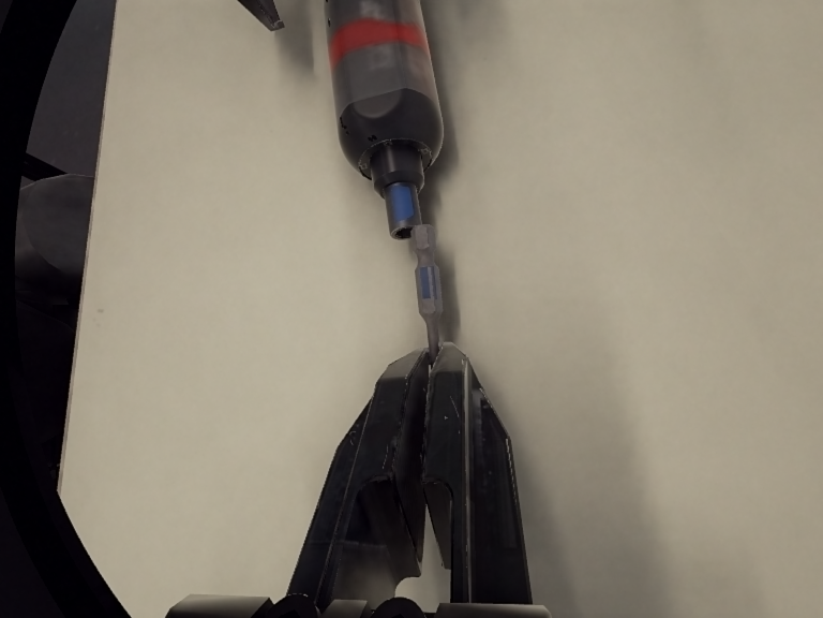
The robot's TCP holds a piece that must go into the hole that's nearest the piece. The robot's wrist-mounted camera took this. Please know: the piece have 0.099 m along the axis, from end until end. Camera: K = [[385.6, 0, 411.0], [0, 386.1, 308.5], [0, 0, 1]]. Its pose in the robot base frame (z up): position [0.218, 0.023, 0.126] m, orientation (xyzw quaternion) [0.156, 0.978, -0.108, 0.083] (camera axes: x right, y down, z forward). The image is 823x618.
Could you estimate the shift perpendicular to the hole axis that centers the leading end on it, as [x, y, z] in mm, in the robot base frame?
[5.4, -0.8, -4.4]
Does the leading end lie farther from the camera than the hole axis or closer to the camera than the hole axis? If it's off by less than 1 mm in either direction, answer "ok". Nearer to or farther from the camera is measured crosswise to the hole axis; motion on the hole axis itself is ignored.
Closer
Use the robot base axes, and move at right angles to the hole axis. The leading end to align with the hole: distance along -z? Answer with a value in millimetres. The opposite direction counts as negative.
+4.4
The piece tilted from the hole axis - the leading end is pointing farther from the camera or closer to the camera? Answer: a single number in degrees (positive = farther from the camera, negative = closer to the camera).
-11
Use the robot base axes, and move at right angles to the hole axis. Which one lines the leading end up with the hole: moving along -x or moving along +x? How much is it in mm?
5.4 mm +x
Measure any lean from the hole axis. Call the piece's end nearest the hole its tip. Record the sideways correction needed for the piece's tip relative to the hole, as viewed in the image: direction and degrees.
Left, 3°
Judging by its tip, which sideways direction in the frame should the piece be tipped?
Left
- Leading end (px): (422, 226)
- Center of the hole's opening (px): (406, 233)
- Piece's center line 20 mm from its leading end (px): (429, 293)
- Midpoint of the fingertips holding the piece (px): (435, 352)
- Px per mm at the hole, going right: 3.2
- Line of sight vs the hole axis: 66°
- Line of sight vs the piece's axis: 77°
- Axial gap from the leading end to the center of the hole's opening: 0.8 mm
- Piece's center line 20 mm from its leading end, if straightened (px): (432, 291)
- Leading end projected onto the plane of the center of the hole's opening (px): (421, 223)
